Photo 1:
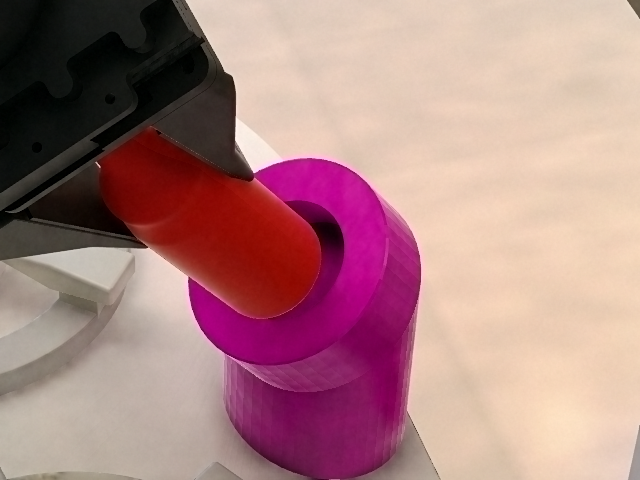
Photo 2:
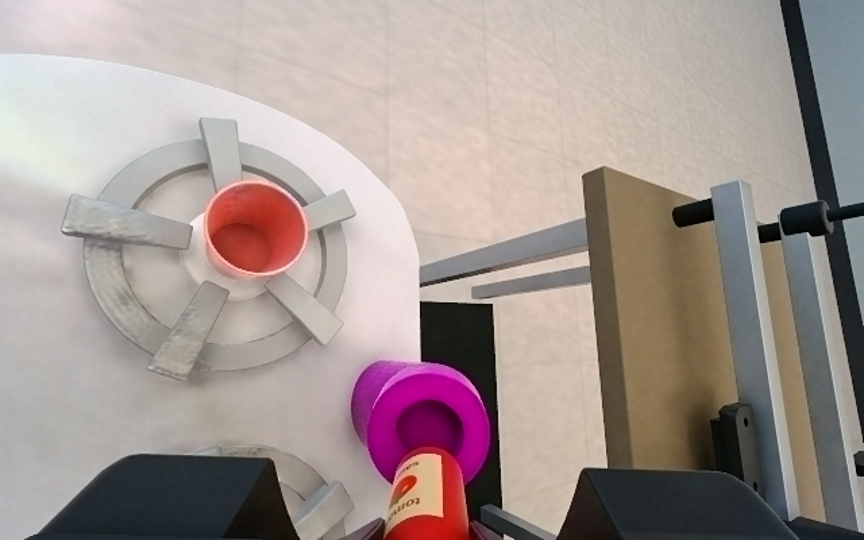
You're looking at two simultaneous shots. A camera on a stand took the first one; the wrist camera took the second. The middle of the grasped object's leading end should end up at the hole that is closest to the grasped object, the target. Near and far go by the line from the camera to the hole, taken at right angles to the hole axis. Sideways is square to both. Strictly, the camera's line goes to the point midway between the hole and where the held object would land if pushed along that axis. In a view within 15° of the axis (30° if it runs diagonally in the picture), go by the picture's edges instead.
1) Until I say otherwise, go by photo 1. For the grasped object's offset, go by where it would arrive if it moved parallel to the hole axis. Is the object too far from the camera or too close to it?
Too close to the camera, by 11.8 mm.
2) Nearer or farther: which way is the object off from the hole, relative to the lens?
Nearer
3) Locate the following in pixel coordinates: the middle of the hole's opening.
[285, 259]
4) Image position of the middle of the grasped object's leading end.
[272, 267]
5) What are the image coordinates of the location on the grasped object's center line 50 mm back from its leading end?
[184, 197]
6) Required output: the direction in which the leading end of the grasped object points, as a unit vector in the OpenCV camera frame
[0.44, 0.37, 0.82]
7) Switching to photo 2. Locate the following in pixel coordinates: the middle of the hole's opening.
[428, 435]
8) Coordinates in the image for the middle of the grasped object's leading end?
[428, 478]
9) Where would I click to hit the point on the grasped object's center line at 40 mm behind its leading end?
[426, 534]
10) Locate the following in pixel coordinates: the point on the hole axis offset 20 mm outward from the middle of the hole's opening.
[428, 452]
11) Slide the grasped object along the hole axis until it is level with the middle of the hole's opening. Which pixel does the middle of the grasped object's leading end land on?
[429, 459]
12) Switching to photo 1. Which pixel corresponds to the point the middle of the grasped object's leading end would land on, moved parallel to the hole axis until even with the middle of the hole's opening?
[303, 292]
